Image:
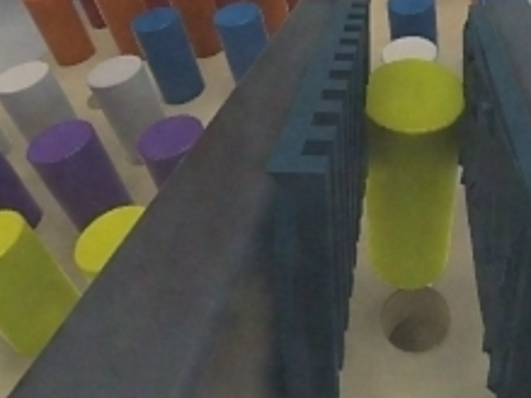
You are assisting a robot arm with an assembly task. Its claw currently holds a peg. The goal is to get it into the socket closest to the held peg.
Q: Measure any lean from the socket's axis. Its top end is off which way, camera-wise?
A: Toward the camera.
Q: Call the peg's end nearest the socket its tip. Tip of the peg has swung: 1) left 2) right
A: 1
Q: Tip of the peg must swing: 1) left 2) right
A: 2
